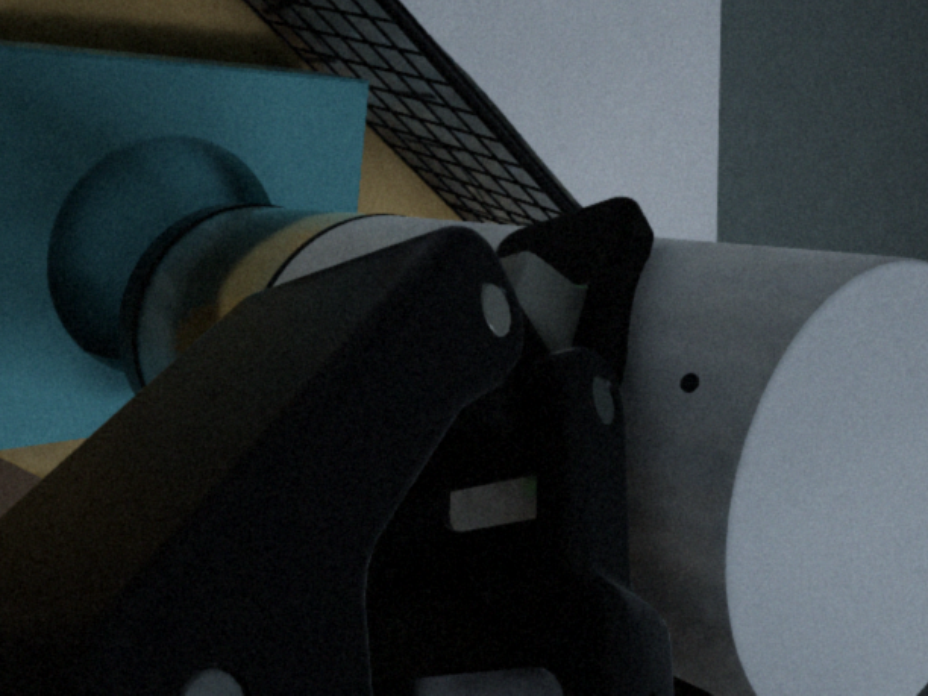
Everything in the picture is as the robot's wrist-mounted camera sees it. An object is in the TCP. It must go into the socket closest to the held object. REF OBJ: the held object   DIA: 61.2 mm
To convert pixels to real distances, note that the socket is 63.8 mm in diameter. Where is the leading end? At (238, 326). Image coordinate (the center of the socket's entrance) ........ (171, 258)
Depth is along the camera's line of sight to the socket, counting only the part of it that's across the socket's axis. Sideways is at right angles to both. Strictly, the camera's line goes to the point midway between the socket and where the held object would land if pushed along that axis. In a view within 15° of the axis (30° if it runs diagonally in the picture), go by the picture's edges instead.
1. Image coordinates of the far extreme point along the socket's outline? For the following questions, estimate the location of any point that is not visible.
(263, 306)
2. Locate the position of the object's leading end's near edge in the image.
(128, 274)
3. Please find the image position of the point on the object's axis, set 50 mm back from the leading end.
(338, 353)
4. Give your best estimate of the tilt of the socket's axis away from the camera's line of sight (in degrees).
29°
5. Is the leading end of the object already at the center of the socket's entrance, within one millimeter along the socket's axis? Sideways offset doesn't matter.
no
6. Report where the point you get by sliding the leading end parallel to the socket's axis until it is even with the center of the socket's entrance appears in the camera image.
(190, 301)
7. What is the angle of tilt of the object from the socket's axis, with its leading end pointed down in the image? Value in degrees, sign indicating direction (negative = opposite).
6
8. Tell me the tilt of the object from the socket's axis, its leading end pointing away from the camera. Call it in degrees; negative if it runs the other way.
8
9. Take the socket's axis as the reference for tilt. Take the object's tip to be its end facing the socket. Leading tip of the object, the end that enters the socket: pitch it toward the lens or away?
Toward the lens
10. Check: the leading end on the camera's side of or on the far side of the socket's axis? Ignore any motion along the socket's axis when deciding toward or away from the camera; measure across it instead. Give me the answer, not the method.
far side
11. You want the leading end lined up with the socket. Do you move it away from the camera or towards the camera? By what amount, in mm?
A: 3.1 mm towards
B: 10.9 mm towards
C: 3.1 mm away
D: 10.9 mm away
B
